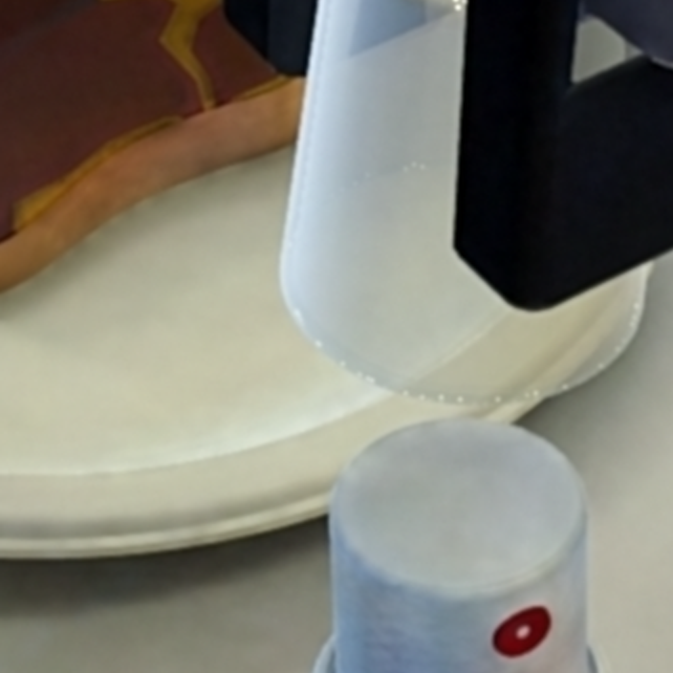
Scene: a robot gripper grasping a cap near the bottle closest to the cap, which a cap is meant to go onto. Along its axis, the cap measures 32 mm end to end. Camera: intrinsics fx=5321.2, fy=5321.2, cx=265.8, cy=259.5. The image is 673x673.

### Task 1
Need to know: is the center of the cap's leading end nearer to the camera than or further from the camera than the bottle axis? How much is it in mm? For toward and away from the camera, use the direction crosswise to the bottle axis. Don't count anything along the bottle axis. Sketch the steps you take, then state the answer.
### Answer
Bottom at [461, 281], bottle at [458, 500]
Gap along the axis ≈ 8.6 mm
Pushed straight on, it lands at [461, 374]
Its miss has a component of 126.2 px further from the camera
Scale that way ≈ 10.26 px/mm
Offset = 126.2 / 10.26 = 12.3 mm
So: Further, 12.3 mm
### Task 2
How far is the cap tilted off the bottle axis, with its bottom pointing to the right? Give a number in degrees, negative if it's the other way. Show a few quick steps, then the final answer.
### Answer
Bottom at [461, 281]
10 mm back along its center line: [474, 170]
If it were straight, that would be at [462, 169]
The difference has a component of 12.4 px to the right
At about 15.16 px/mm, that's 12.4 / 15.16 = 0.8 mm
Its back end leans asin(0.8 / 10) = 5° that way, so its bottom points to the left
So: -5
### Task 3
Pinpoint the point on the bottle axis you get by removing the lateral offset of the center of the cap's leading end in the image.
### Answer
[459, 407]
